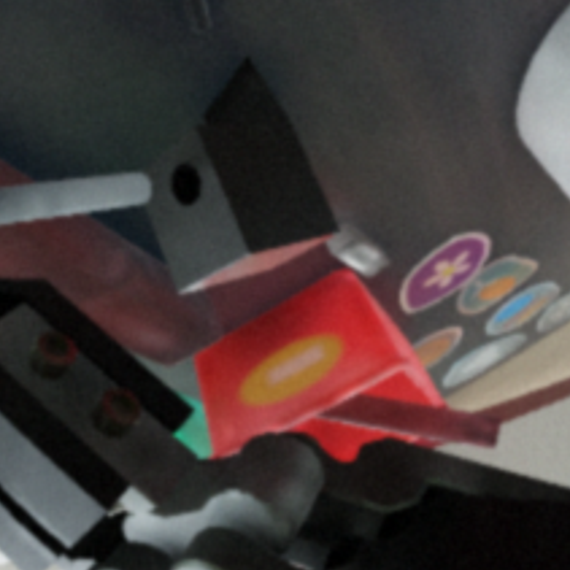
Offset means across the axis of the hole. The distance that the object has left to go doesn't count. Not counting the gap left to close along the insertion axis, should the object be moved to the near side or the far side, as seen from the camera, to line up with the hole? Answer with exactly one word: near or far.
near

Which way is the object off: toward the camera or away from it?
Away from the camera, 4 mm.

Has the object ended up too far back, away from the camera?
Yes
